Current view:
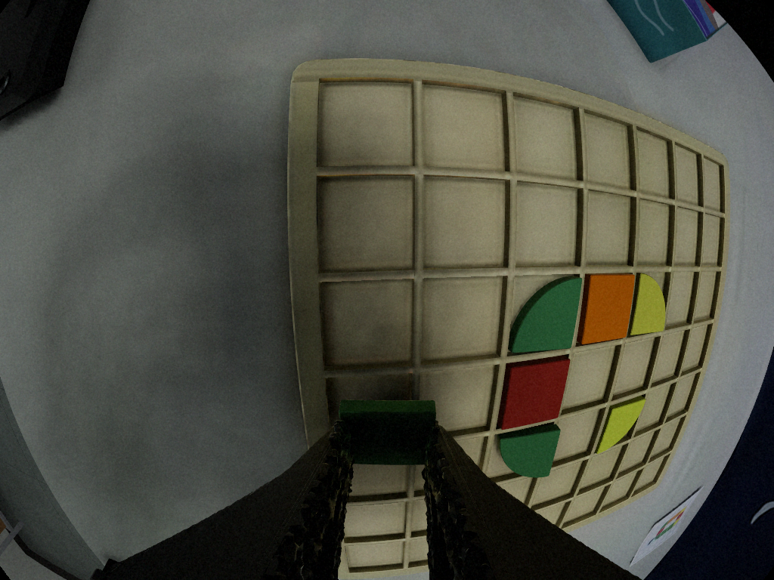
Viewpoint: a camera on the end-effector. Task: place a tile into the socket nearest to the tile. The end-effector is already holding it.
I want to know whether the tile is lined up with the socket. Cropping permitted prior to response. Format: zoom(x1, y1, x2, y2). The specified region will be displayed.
zoom(310, 310, 490, 490)
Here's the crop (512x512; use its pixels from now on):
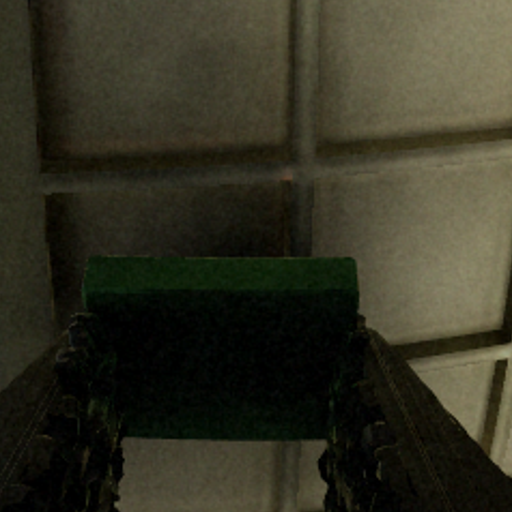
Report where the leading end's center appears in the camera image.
x=224, y=339
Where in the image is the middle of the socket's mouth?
x=170, y=293
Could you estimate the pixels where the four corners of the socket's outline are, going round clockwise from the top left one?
x=38, y=191, x=293, y=179, x=287, y=376, x=59, y=390
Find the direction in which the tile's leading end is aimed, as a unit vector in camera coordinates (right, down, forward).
[0.04, -0.45, 0.89]
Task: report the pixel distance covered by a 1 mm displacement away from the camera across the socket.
7.2
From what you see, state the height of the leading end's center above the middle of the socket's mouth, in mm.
10.1
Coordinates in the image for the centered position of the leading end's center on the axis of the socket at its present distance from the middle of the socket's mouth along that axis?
x=177, y=344
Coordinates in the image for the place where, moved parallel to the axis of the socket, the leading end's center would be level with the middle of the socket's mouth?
x=213, y=289
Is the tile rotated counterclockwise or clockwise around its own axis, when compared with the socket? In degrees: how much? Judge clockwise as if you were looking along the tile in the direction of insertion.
2° counterclockwise
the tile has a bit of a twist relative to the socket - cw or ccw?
ccw
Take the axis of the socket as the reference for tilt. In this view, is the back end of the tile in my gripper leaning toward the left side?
Yes
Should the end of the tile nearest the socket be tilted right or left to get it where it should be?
left
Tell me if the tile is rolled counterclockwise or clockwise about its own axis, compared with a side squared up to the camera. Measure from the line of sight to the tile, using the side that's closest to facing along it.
counterclockwise
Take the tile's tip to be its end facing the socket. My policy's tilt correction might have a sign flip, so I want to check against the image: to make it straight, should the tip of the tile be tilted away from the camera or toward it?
The tip should be tilted away from the camera.
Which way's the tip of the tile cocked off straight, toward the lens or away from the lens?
Toward
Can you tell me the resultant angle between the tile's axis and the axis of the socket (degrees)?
18
